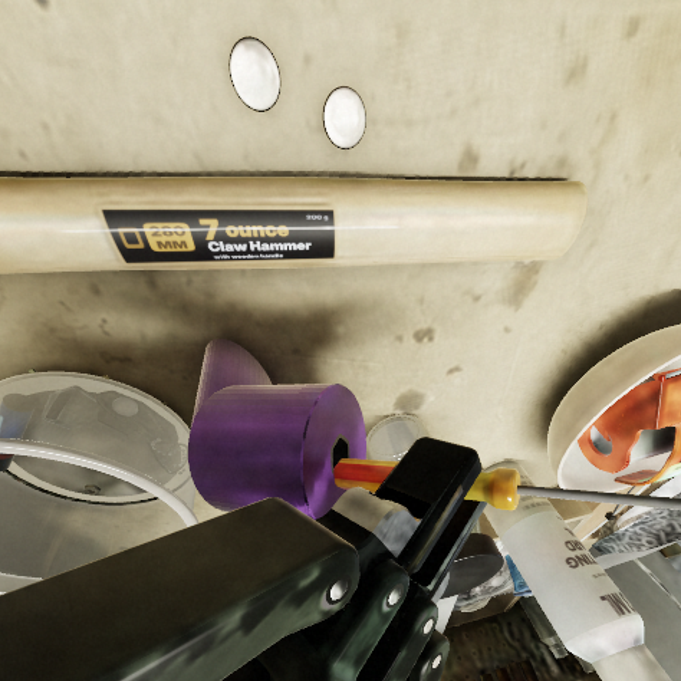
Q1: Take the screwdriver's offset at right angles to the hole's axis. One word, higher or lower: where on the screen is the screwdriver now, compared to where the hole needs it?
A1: lower
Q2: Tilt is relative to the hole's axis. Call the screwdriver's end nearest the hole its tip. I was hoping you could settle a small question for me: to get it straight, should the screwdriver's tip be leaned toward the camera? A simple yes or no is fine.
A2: Yes
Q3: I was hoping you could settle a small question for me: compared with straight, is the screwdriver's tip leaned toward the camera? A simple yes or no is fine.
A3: No
